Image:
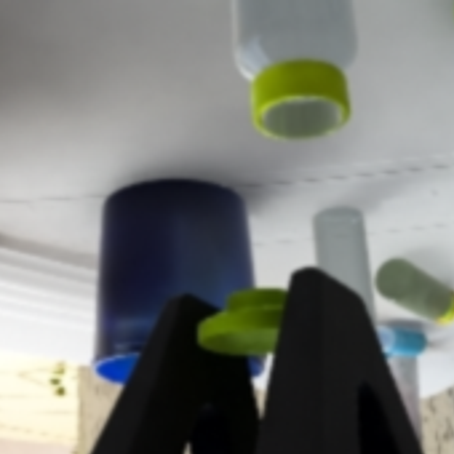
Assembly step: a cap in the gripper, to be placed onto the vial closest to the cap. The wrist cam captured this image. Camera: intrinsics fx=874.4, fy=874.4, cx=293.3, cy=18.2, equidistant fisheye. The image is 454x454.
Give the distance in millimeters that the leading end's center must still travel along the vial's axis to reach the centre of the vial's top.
25.1 mm

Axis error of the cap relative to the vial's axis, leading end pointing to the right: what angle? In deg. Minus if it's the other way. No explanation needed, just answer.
1

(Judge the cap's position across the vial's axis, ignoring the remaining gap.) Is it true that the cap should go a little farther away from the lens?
No

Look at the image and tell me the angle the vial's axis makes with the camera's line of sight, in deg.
62°

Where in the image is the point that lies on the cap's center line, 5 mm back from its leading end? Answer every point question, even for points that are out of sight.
(263, 332)

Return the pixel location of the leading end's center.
(261, 296)

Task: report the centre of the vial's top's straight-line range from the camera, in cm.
12.7 cm

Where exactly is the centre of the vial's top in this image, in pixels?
(302, 118)

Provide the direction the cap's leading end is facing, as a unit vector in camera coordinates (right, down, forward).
[-0.07, -0.84, 0.54]

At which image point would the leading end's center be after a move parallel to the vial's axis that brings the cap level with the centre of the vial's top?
(251, 133)
